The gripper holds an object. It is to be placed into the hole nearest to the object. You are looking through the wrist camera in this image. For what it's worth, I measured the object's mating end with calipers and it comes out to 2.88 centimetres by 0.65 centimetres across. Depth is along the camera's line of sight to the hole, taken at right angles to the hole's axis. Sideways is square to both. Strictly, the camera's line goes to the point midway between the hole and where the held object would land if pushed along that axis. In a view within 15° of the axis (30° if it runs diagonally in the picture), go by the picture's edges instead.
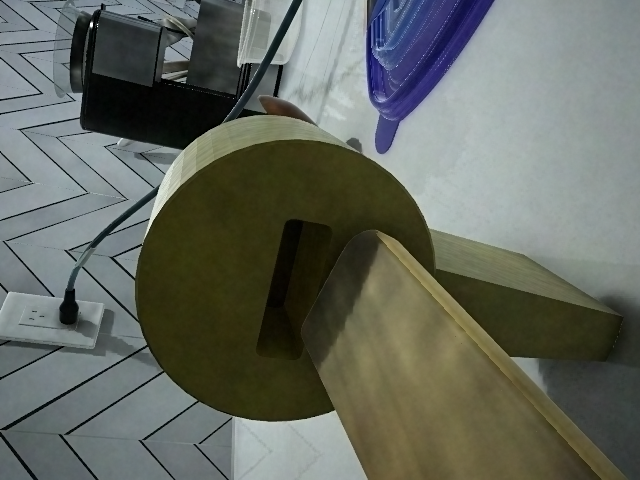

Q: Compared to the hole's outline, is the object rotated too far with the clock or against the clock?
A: with

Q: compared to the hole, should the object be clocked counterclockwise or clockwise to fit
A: counterclockwise

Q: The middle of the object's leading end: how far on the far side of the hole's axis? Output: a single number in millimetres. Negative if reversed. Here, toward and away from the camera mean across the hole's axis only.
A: -0.1

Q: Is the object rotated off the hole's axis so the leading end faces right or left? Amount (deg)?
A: 0°

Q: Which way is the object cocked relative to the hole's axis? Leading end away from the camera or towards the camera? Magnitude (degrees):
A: Towards, 3°

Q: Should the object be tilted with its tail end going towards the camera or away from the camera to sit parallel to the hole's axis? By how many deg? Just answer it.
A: Towards, 3°

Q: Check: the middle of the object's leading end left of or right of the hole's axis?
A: Right
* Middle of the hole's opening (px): x=293, y=292
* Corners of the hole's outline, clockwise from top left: x=286, y=217, x=334, y=226, x=300, y=361, x=254, y=355
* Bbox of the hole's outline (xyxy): [254, 217, 334, 361]
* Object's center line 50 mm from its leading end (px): x=434, y=425
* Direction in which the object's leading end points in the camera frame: [-0.22, -0.35, 0.91]
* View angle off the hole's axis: 25°
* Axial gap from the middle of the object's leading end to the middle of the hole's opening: 4.2 mm
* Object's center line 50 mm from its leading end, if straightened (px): x=426, y=412
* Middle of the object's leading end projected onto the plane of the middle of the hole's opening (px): x=336, y=269
